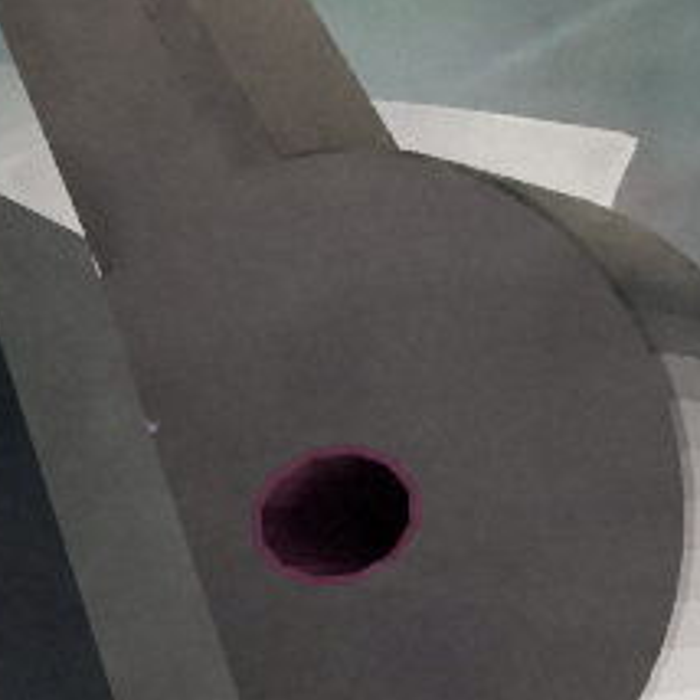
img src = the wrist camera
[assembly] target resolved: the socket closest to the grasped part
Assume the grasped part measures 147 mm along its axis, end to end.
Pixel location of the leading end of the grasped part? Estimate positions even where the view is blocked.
(152, 427)
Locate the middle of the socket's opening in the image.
(334, 515)
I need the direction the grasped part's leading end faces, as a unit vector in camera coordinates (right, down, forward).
[0.33, -0.03, 0.94]
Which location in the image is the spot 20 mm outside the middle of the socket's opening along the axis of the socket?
(190, 515)
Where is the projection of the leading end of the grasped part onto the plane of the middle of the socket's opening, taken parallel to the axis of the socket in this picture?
(337, 438)
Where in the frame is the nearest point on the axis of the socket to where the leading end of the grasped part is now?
(149, 514)
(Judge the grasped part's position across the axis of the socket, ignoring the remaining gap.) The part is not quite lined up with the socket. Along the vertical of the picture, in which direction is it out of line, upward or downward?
Upward
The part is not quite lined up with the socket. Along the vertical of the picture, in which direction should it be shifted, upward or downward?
Downward
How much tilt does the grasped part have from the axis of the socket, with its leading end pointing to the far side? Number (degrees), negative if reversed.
8
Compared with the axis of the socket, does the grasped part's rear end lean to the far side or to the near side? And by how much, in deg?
near side, 8 deg
